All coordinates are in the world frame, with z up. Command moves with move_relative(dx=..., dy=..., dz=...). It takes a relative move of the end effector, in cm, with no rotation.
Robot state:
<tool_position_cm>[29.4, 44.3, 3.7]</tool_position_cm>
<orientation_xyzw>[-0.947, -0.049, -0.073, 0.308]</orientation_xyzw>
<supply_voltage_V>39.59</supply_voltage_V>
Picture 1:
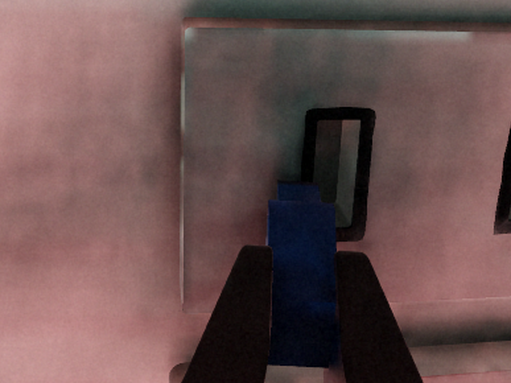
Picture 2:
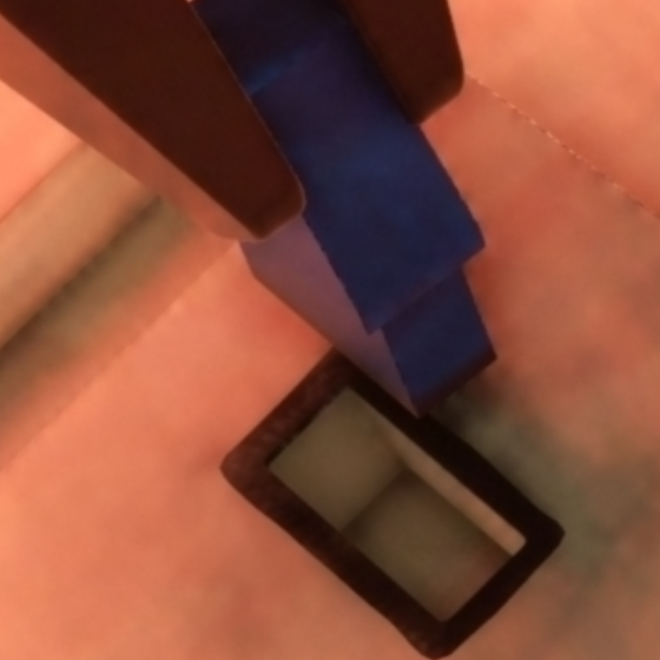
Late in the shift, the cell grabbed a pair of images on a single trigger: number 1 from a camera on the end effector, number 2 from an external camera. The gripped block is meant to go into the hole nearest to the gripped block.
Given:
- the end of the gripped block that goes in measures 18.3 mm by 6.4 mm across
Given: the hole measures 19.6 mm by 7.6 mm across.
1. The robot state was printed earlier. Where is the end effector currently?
[29.4, 44.3, 3.7]

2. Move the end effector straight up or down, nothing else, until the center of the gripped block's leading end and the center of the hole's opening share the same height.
move_relative(dx=0.0, dy=0.0, dz=-0.5)

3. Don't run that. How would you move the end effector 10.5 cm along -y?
move_relative(dx=0.0, dy=-10.5, dz=0.0)
